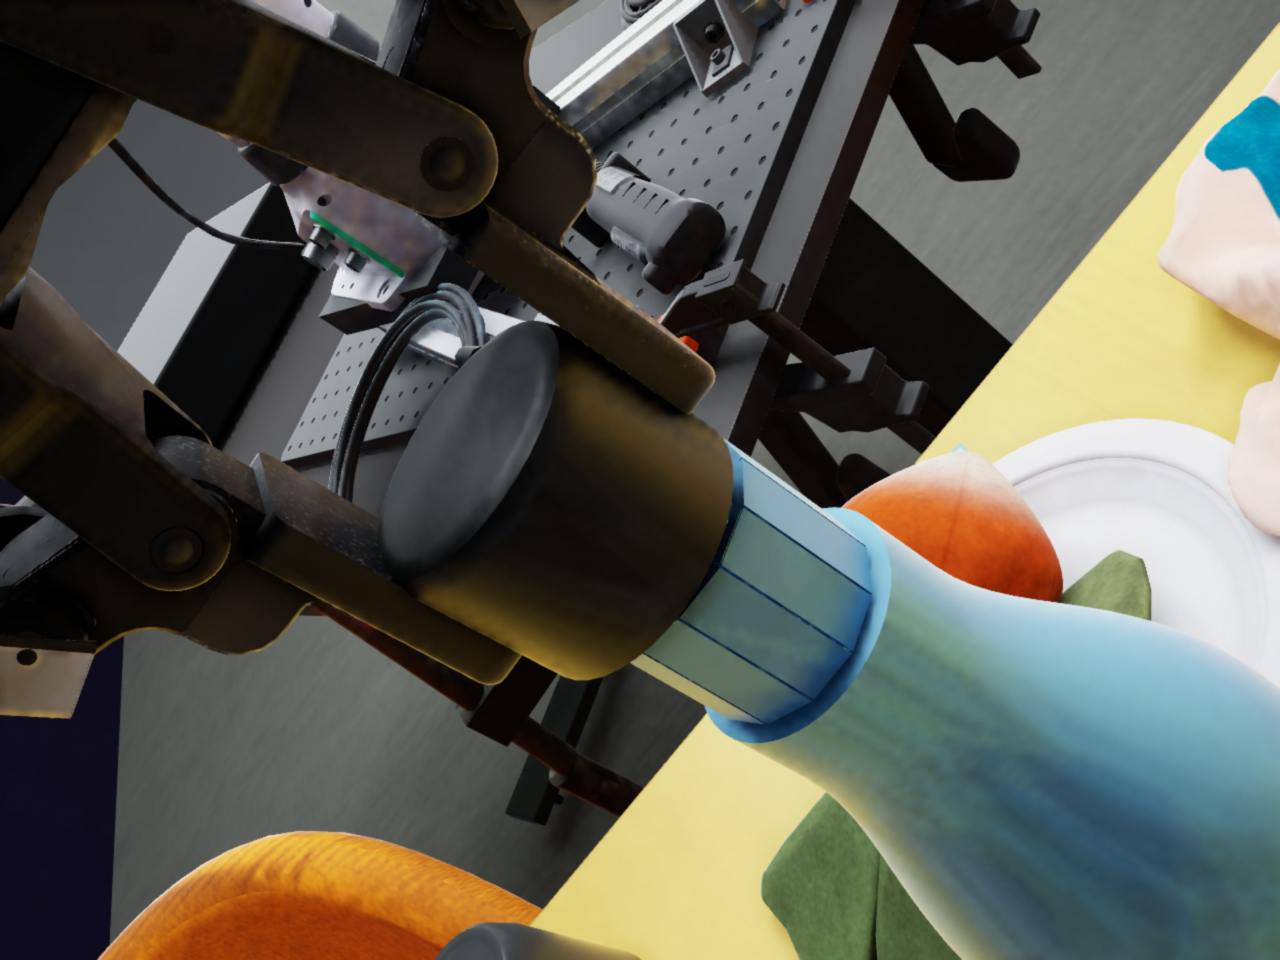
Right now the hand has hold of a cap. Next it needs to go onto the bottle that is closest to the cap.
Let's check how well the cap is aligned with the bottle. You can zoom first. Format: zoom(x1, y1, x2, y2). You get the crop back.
zoom(360, 370, 780, 790)
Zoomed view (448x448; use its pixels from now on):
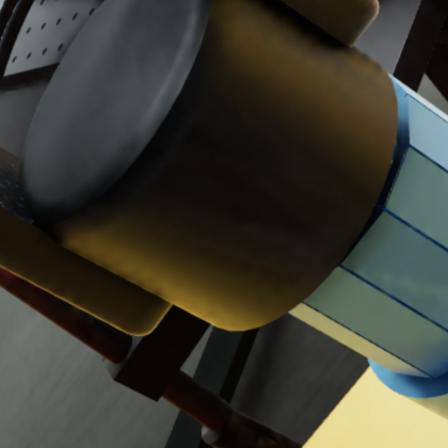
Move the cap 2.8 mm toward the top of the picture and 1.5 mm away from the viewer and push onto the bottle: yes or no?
Yes. It's already straight, so go ahead.
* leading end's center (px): (289, 188)
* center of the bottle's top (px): (316, 178)
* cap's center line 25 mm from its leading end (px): (127, 88)
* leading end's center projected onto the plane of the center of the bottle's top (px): (309, 201)
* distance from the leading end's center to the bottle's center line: 3.2 mm
